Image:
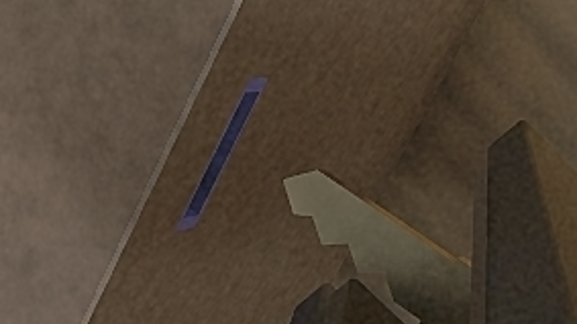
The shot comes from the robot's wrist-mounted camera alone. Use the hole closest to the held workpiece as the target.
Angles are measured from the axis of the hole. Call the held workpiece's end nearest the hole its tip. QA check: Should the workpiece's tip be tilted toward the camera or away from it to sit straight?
The tip should be tilted 2° toward the camera.
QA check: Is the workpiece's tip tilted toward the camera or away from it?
The tip is tilted 2° away from the camera.
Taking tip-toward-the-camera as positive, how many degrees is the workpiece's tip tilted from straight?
-2 degrees
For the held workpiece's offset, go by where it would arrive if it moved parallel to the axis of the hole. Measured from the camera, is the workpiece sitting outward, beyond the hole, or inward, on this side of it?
Inward
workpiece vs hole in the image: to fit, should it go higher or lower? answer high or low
low
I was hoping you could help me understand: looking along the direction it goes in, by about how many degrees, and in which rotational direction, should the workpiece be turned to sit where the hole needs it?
3° counterclockwise
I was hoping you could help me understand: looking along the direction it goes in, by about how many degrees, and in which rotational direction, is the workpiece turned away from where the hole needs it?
3° clockwise
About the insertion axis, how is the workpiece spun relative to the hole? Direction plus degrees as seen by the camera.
CW 3°
